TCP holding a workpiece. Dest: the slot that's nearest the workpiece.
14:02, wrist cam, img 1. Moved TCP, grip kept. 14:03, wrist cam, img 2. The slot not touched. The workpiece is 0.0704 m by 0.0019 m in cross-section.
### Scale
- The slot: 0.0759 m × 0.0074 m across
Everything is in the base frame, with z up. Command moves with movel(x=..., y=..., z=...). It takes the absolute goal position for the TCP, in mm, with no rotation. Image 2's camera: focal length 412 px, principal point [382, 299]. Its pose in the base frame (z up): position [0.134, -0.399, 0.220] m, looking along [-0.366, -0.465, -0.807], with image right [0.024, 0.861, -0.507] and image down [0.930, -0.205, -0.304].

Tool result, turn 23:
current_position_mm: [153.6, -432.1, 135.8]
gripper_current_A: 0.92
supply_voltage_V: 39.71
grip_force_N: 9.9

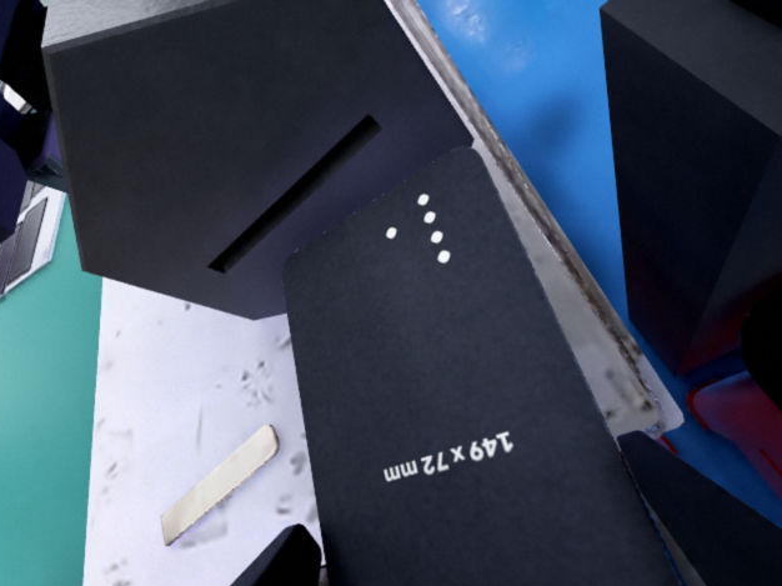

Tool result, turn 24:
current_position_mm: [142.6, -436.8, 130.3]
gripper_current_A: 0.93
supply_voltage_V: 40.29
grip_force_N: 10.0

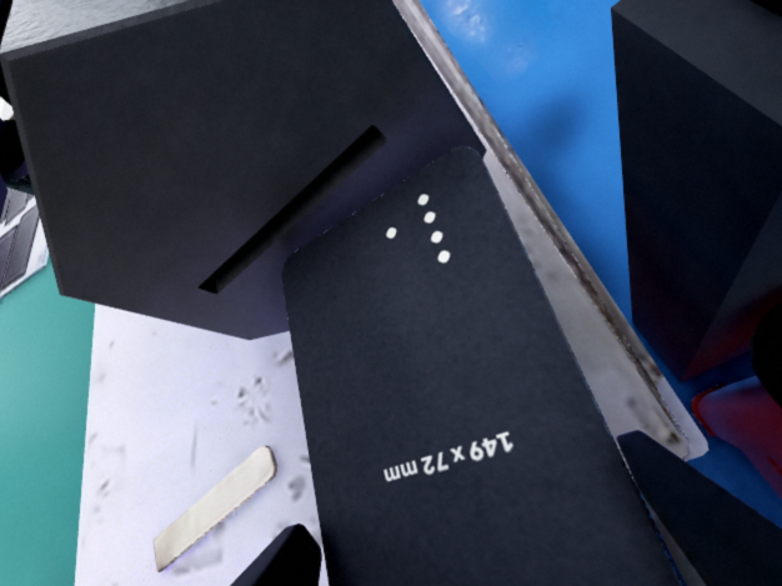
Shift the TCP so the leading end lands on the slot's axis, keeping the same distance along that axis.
movel(x=150.6, y=-456.7, z=139.6)
